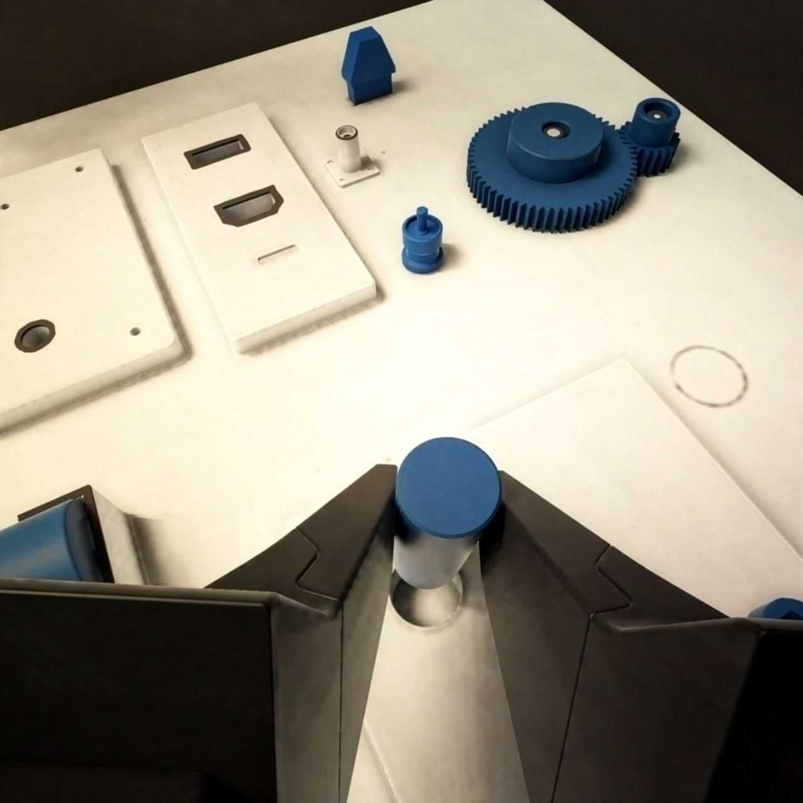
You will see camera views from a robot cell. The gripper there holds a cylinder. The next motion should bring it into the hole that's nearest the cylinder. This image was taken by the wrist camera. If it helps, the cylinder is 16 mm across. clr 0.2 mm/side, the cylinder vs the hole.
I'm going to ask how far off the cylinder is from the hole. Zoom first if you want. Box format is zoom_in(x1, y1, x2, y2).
zoom_in(270, 400, 540, 670)
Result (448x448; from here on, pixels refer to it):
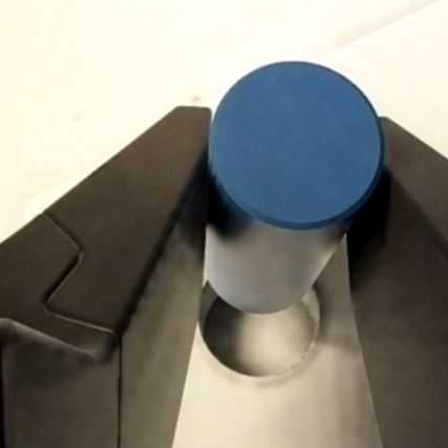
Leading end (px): (260, 253)
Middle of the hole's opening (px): (258, 312)
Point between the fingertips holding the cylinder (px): (264, 154)
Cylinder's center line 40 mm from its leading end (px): (288, 169)
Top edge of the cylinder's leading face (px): (259, 195)
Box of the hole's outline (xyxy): [198, 253, 318, 375]
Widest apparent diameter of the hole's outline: 124 px
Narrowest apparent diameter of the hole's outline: 118 px
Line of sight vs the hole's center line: 13°
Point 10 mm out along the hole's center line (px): (258, 293)
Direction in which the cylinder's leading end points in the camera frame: [-0.03, 0.44, 0.90]
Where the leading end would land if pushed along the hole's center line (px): (260, 268)

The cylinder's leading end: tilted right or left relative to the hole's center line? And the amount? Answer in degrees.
Left, 4°

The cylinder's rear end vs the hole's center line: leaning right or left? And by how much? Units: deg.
Right, 4°

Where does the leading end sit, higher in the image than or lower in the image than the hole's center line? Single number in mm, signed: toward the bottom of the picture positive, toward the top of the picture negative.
-6.1

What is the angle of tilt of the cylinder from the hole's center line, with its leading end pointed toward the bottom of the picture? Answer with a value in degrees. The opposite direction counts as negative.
-5

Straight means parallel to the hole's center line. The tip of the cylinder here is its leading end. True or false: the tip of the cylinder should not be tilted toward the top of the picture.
True
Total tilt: 6°
